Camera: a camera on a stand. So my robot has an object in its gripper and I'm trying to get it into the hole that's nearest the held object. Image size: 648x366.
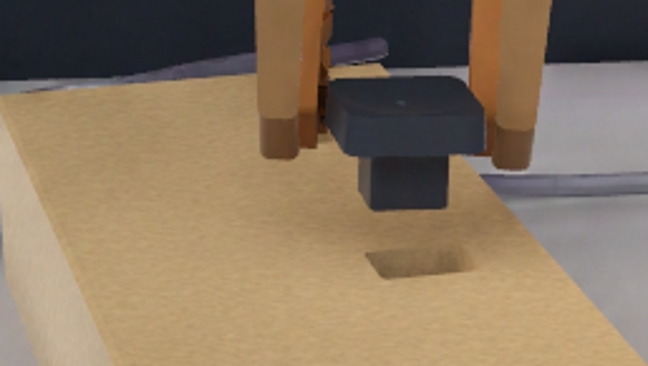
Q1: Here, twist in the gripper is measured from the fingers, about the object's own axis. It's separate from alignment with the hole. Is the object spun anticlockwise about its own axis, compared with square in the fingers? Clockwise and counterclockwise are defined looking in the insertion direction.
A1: yes
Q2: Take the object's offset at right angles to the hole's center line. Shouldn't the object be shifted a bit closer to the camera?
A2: No
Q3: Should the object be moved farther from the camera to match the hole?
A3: Yes
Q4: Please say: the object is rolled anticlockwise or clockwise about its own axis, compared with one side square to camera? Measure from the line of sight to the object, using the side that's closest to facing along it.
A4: anticlockwise
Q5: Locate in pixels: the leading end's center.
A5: (402, 198)
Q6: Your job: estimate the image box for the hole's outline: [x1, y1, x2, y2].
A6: [362, 243, 480, 280]
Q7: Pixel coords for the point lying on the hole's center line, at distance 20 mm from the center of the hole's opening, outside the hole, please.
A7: (415, 84)
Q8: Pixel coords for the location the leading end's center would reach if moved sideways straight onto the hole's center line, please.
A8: (418, 193)
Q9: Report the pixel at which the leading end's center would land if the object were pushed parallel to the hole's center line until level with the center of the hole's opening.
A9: (405, 266)
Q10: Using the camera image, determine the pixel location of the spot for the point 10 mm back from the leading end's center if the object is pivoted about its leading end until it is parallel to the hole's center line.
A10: (399, 109)
